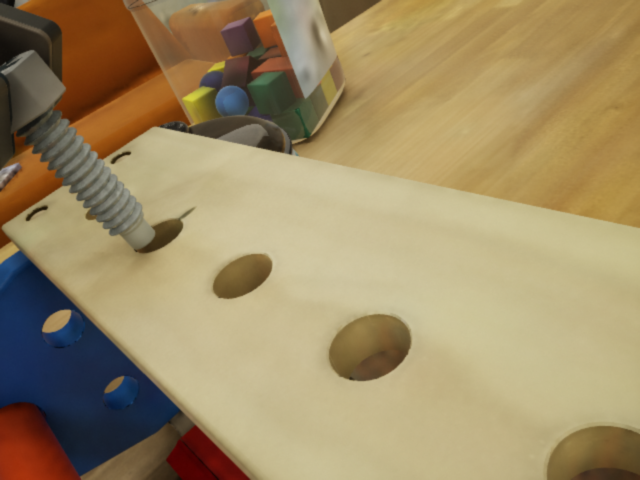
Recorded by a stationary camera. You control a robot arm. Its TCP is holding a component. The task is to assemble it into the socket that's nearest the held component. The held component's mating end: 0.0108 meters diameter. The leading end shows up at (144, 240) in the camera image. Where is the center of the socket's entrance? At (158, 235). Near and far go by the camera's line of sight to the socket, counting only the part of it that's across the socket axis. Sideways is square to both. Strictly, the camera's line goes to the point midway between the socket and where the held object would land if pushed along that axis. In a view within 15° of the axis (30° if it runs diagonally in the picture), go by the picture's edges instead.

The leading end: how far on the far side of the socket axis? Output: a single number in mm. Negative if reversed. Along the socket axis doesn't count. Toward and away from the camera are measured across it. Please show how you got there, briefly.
Leading end at (144, 240), socket at (158, 235)
Gap along the axis ≈ 2.0 mm
Pushed straight in, it lands at (148, 246)
Its miss has a component of 4.2 px towards the camera
Scale that way ≈ 1.62 px/mm
Offset = 4.2 / 1.62 = 2.6 mm
Answer: -2.6

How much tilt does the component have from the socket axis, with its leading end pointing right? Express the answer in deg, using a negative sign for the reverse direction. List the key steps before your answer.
Leading end at (144, 240)
30 mm back along its center line: (64, 152)
If it were straight, that would be at (78, 144)
The difference has a component of 15.9 px left
At about 4.43 px/mm, that's 15.9 / 4.43 = 3.6 mm
Its tail end leans asin(3.6 / 30) = 7° that way, so its leading end points right
Answer: 7

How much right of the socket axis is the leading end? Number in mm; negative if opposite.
-3.9

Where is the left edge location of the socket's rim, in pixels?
(135, 249)

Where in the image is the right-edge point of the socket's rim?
(181, 221)

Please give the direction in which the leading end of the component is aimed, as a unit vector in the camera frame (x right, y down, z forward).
[0.44, 0.69, 0.57]

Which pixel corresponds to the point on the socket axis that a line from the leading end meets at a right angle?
(155, 229)
